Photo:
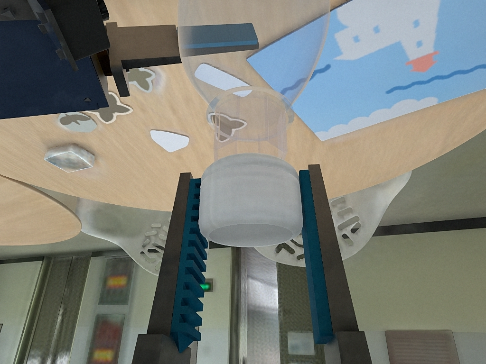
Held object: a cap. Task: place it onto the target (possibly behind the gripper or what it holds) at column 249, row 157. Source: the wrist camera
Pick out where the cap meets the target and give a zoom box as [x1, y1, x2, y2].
[190, 80, 370, 260]
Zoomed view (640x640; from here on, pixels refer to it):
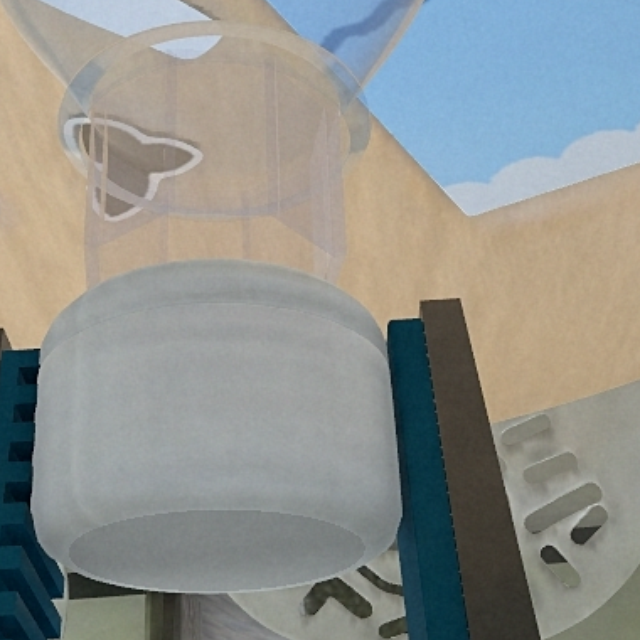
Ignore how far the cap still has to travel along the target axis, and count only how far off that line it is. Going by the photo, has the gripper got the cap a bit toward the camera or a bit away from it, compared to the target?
A bit toward the camera, 2.0 mm.
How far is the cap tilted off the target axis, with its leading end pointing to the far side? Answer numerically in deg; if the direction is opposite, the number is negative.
+1
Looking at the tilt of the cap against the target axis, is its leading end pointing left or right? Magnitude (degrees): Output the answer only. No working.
Left, 1 deg
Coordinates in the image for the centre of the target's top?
(212, 275)
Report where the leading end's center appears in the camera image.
(212, 335)
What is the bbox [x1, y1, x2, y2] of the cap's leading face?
[48, 249, 376, 401]
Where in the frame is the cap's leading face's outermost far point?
(212, 401)
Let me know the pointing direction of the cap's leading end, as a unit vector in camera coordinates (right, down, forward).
[-0.01, -0.90, 0.43]
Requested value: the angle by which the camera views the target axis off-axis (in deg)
60 deg
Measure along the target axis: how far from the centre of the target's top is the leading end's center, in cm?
0.78 cm
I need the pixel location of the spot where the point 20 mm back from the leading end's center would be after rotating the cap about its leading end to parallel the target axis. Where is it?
(211, 536)
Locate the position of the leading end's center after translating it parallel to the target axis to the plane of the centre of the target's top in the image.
(212, 266)
